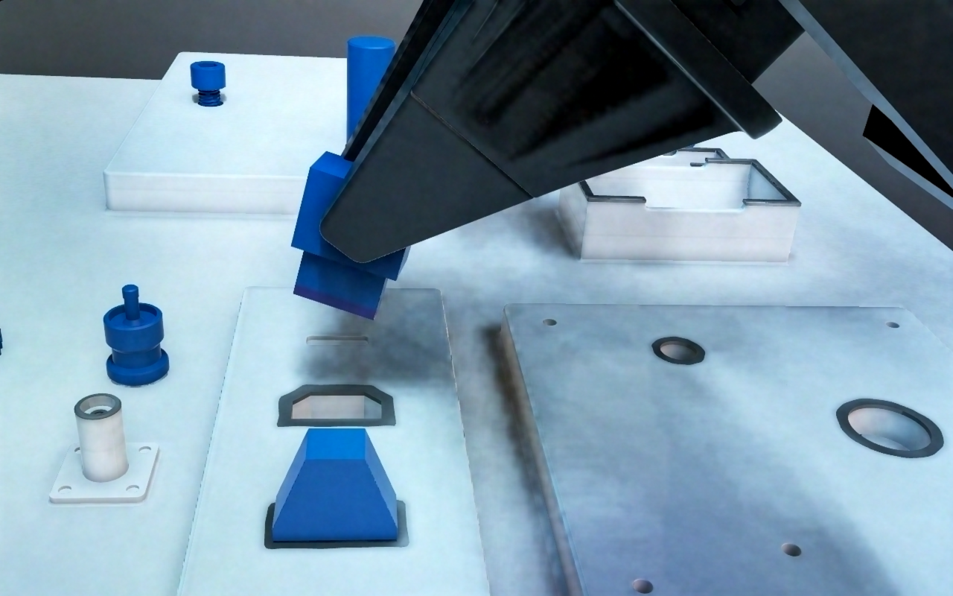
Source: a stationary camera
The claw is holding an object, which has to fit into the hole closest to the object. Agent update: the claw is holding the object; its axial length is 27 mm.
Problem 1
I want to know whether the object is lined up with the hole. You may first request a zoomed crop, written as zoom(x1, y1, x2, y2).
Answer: zoom(250, 240, 470, 460)
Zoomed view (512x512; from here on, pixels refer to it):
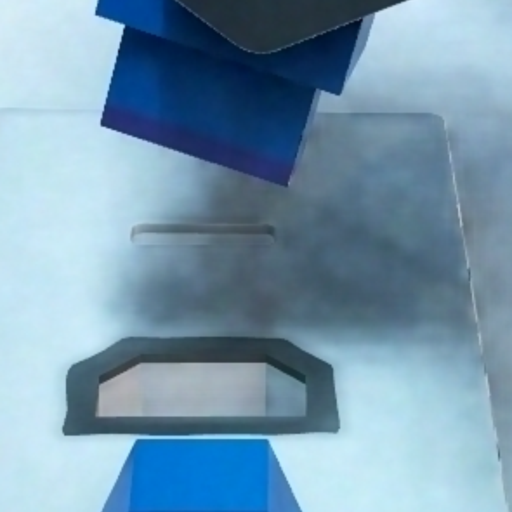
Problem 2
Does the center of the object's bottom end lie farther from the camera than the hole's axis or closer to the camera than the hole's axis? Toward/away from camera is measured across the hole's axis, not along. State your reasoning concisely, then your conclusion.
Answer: Lower end at [204, 138], hole at [203, 384]
Gap along the axis ≈ 23.8 mm
Pushed straight in, it lands at [203, 371]
Its miss has a component of 13.0 px farther from the camera
Scale that way ≈ 6.21 px/mm
Offset = 13.0 / 6.21 = 2.1 mm
Final answer: Farther
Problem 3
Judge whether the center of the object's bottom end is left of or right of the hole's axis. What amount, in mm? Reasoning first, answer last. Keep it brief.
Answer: Lower end at [204, 138], hole at [203, 384]
Gap along the axis ≈ 23.8 mm
Pushed straight in, it lands at [203, 371]
Its miss has a component of 0.5 px right
Scale that way ≈ 11.26 px/mm
Offset = 0.5 / 11.26 = 0.0 mm
Final answer: 0.0 mm
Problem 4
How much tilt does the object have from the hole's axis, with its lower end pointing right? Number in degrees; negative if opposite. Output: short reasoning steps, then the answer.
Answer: Lower end at [204, 138]
10 mm back along its center line: [232, 35]
If it were straight, that would be at [205, 32]
The difference has a component of 27.7 px right
At about 12.09 px/mm, that's 27.7 / 12.09 = 2.3 mm
Its back end leans asin(2.3 / 10) = 13° that way, so its lower end points left
Final answer: -13
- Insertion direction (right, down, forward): [-0.07, 0.89, 0.46]
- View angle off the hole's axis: 56°
